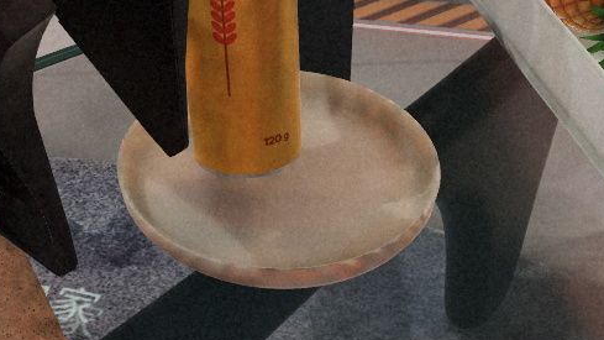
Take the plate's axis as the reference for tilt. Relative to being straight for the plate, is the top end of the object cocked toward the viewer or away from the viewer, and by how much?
Away from the viewer, 10°

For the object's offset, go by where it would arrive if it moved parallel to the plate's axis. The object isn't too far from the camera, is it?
No, it isn't.

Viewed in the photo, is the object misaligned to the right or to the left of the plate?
Left

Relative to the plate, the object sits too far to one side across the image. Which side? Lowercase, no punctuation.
left

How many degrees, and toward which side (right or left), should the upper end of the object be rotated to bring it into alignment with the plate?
2° to the right
